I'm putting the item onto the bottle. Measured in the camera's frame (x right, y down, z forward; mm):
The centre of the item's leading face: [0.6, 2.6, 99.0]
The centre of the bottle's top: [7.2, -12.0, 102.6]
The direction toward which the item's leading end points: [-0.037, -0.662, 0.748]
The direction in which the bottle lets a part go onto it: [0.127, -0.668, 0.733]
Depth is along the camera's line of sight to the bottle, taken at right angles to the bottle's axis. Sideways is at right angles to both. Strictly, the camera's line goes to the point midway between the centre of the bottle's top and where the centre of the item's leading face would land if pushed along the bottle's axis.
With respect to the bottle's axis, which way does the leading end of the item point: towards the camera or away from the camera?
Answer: Away
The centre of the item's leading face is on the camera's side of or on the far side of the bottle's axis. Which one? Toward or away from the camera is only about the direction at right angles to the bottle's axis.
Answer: Far side
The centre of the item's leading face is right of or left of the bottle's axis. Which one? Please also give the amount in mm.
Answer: Left, 4.2 mm
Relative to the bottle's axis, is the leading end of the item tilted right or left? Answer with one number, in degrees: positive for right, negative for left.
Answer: -9
